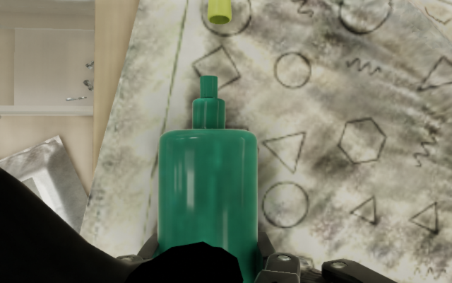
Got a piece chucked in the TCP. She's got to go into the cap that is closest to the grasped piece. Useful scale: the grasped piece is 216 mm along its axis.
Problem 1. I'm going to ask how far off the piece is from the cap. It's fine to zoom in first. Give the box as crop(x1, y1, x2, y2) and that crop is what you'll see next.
crop(120, 0, 280, 160)
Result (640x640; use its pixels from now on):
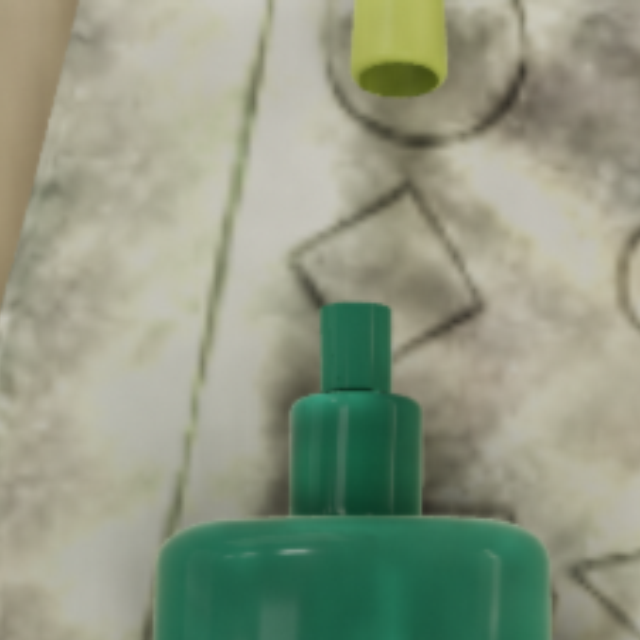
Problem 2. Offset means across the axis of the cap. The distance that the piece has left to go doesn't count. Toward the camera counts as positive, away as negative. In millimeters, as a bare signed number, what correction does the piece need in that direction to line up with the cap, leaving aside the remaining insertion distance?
-1.8
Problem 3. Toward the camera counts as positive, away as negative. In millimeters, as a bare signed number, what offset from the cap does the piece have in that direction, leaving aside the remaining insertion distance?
1.8
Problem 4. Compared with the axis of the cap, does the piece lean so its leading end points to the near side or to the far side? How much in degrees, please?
0°
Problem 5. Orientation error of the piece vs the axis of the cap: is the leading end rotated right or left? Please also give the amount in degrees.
0°
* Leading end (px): (356, 310)
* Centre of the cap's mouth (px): (398, 79)
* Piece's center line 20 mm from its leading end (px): (356, 477)
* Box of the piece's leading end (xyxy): [319, 301, 392, 318]
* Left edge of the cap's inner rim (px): (358, 78)
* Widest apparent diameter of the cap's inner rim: 79 px
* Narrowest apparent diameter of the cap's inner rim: 34 px
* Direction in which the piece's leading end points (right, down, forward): [0.00, -1.00, 0.02]
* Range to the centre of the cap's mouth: 15.2 cm
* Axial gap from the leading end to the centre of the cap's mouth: 28.5 mm
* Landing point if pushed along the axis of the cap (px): (357, 72)
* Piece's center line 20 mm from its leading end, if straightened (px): (354, 477)
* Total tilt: 1°
